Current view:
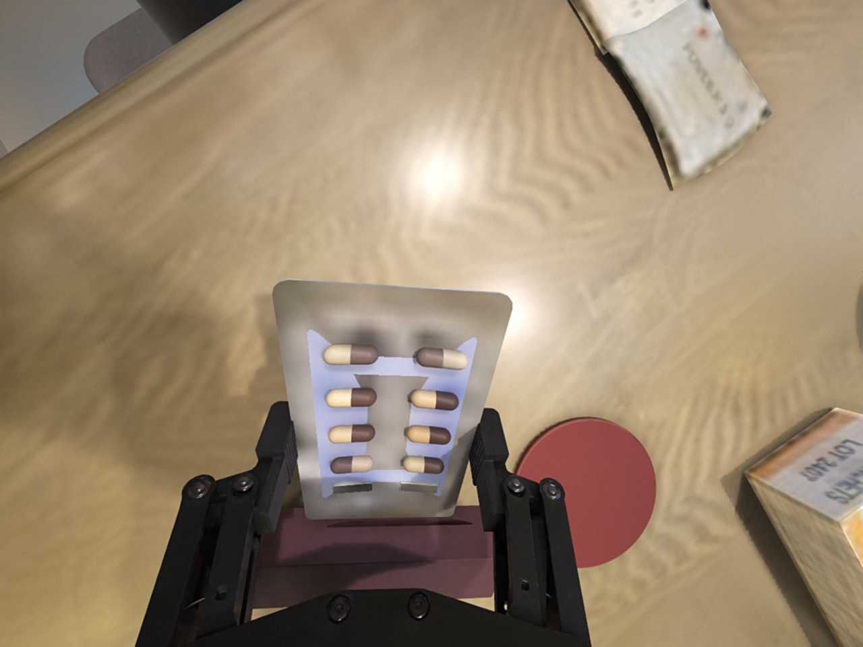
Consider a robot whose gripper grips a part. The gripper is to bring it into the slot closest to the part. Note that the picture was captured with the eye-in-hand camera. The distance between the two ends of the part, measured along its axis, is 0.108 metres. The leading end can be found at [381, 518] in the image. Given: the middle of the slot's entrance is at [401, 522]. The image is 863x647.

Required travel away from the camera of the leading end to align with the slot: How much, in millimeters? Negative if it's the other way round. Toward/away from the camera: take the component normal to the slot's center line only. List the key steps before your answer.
Leading end at [381, 518], slot at [401, 522]
Gap along the axis ≈ 3.1 mm
Pushed straight in, it lands at [380, 522]
Its miss has a component of 1.0 px closer to the camera
Scale that way ≈ 2.4 px/mm
Offset = 1.0 / 2.4 = 0.4 mm
=> 0.4
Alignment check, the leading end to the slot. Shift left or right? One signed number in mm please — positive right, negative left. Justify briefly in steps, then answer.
Leading end at [381, 518], slot at [401, 522]
Gap along the axis ≈ 3.1 mm
Pushed straight in, it lands at [380, 522]
Its miss has a component of 20.8 px left
Scale that way ≈ 2.42 px/mm
Offset = 20.8 / 2.42 = 8.6 mm
=> 8.6
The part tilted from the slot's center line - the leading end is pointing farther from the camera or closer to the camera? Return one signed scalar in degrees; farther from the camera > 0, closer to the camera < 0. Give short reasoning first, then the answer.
Leading end at [381, 518]
50 mm back along its center line: [387, 440]
If it were straight, that would be at [387, 433]
The difference has a component of 6.6 px closer to the camera
At about 2.38 px/mm, that's 6.6 / 2.38 = 2.8 mm
Its back end leans asin(2.8 / 50) = 3° that way, so its leading end points farther from the camera
=> 3
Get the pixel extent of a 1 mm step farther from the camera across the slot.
2.4
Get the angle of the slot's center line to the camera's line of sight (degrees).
30 degrees
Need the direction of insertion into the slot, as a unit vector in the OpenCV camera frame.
[-0.12, 0.85, 0.52]
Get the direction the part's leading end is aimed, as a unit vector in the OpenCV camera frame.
[-0.12, 0.82, 0.56]
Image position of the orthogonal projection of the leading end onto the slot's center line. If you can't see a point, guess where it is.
[402, 518]
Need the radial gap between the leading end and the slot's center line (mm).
8.6 mm
